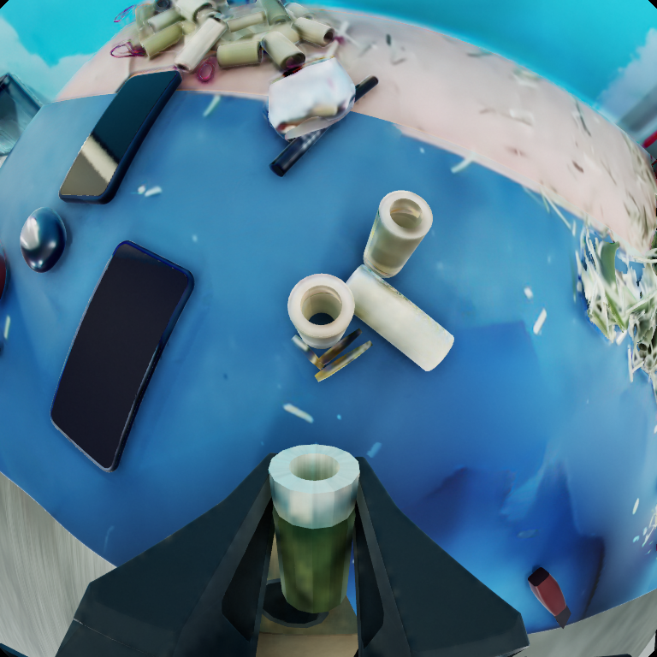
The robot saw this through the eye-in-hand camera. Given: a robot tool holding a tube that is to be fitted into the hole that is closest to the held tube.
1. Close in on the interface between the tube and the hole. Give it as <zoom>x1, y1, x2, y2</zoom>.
<zoom>190, 330, 500, 640</zoom>
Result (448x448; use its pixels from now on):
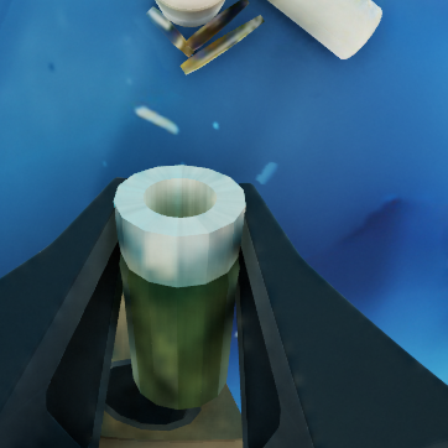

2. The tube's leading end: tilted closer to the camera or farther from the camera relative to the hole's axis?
Farther

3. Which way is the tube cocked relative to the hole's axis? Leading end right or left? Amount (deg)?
11 deg right

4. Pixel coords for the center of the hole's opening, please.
x=146, y=392

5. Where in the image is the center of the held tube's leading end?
x=180, y=373

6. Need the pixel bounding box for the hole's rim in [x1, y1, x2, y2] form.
[98, 364, 192, 424]

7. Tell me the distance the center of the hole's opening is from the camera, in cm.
14.7 cm

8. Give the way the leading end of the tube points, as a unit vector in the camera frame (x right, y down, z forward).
[-0.02, 0.99, 0.15]

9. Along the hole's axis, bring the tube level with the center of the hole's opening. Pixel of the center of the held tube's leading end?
x=171, y=397
